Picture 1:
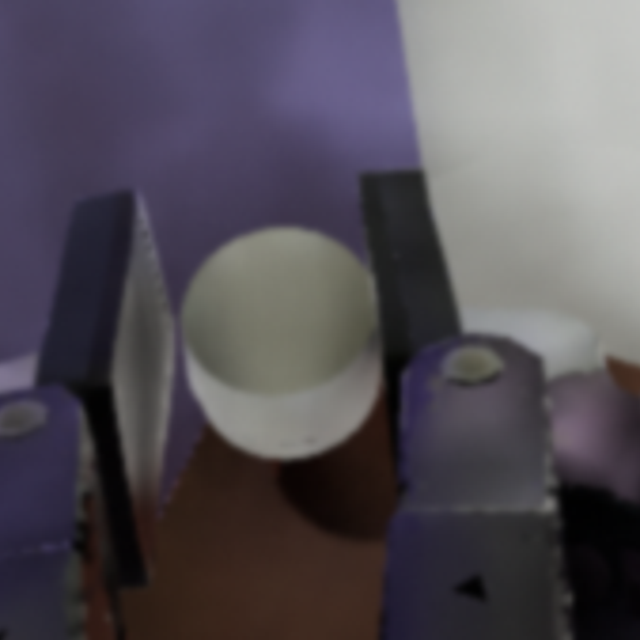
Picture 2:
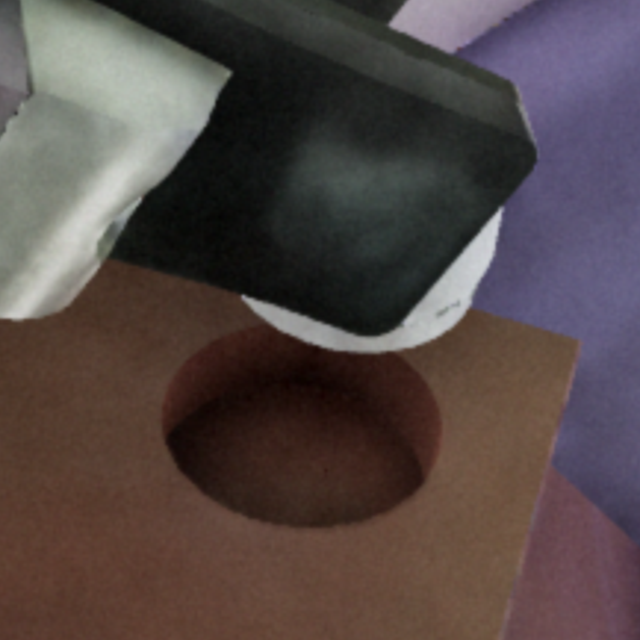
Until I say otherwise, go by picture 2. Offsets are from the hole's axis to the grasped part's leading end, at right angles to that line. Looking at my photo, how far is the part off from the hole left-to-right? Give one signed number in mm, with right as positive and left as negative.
+1 mm
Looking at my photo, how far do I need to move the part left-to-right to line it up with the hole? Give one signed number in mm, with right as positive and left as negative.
-1 mm
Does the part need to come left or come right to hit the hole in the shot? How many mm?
Left, 1 mm
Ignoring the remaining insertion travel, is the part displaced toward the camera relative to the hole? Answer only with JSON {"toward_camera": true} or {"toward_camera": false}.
{"toward_camera": false}
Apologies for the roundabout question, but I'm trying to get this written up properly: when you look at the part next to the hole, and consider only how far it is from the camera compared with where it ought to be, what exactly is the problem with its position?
It's too far from the camera
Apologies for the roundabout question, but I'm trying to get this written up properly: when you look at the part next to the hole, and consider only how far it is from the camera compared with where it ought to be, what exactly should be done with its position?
Move it closer to the camera
